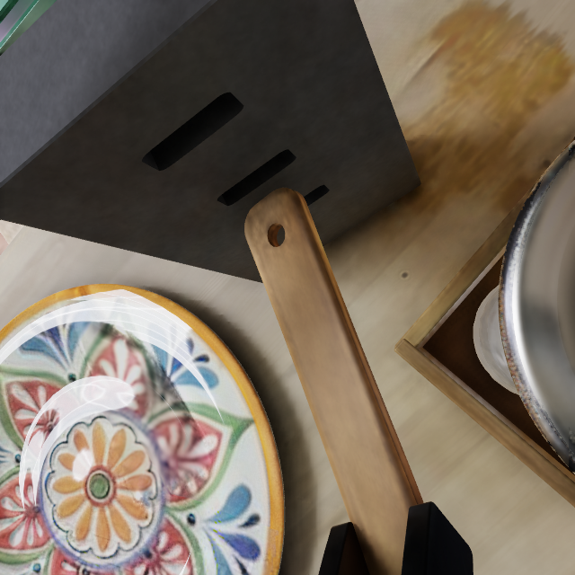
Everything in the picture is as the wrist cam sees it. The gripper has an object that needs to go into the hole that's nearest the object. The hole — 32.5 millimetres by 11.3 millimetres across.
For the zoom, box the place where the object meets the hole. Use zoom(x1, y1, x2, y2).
zoom(140, 150, 490, 500)
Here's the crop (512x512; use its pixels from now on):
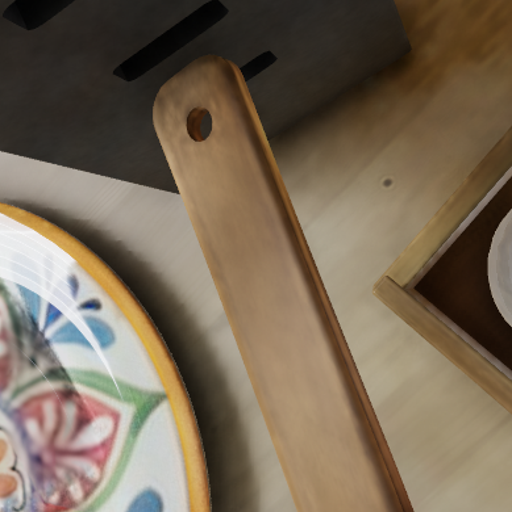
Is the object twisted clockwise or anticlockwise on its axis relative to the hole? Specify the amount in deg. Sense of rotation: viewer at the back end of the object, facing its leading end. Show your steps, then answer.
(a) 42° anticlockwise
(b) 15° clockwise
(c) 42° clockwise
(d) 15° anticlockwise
Across its leading end, its midline runs from (159, 94) to (215, 51)
Matched to the hole, that would run from (153, 92) to (220, 54)
So it's rolled about 15° anticlockwise
So: d
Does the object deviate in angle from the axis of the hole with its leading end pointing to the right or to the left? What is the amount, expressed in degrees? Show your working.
Leading end at (186, 73)
50 mm back along its center line: (256, 256)
If it were straight, that would be at (279, 248)
The difference has a component of 24.1 px to the left
At about 4.36 px/mm, that's 24.1 / 4.36 = 5.5 mm
Its back end leans asin(5.5 / 50) = 6° that way, so its leading end points to the right
So: Right, 6°
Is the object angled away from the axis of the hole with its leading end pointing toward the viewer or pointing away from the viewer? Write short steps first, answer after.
Leading end at (186, 73)
50 mm back along its center line: (256, 256)
If it were straight, that would be at (279, 248)
The difference has a component of 2.0 px toward the viewer
At about 0.72 px/mm, that's 2.0 / 0.72 = 2.8 mm
Its back end leans asin(2.8 / 50) = 3° that way, so its leading end points away from the viewer
So: Away
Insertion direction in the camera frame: [-0.44, -0.86, 0.26]
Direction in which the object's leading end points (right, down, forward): [-0.33, -0.89, 0.31]
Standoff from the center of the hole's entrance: 9.3 mm
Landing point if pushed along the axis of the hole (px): (170, 44)
